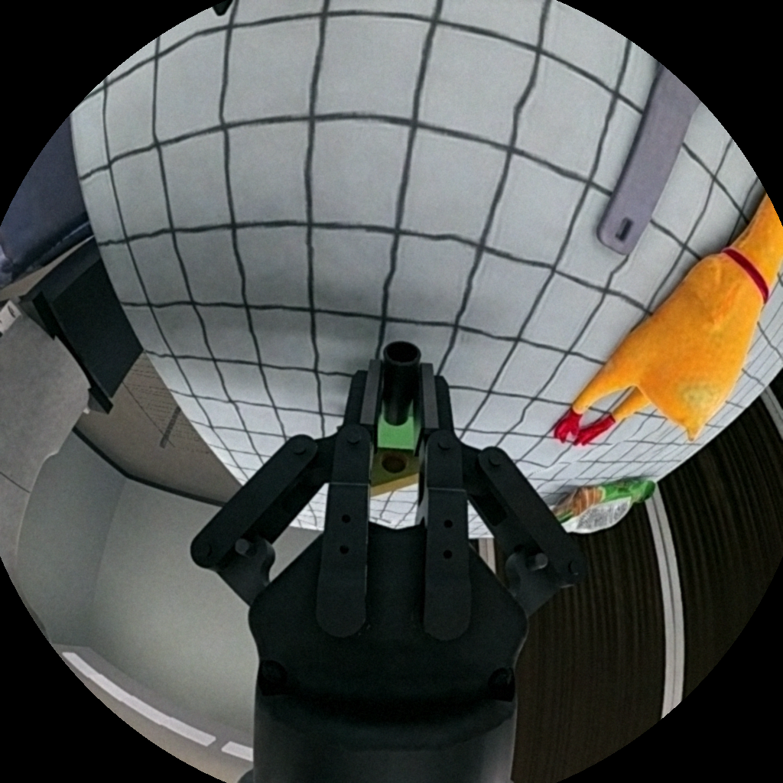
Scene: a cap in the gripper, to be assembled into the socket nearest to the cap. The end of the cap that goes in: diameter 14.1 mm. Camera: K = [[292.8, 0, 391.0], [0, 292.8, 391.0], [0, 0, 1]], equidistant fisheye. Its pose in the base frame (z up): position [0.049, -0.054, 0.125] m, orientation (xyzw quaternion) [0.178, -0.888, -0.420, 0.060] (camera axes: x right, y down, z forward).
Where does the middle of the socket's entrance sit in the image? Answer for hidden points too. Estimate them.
(394, 461)

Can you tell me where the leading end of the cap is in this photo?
(395, 415)

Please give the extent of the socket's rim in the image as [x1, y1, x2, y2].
[381, 449, 407, 473]

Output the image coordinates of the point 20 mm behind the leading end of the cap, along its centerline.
(398, 390)

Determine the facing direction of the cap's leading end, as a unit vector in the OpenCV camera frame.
[-0.05, 0.67, 0.74]

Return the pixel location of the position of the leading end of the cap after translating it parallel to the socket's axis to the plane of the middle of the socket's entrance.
(390, 455)

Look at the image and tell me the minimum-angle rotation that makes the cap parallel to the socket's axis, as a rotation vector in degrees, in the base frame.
[-2, -1, -1]

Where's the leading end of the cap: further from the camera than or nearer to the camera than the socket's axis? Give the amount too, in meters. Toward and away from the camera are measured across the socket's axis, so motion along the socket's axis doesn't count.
0.0038 m further

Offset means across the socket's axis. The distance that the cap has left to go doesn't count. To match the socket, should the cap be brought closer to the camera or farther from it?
Closer

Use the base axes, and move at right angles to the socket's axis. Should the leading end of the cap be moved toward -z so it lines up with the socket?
no

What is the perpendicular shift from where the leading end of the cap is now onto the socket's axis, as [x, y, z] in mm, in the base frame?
[-2.2, -0.7, 4.0]

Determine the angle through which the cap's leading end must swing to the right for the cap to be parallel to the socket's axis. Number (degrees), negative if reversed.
-1

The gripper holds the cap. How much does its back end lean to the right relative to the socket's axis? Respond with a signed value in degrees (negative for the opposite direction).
-1

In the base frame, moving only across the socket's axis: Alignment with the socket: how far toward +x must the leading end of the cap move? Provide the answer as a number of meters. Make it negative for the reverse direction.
-0.0022
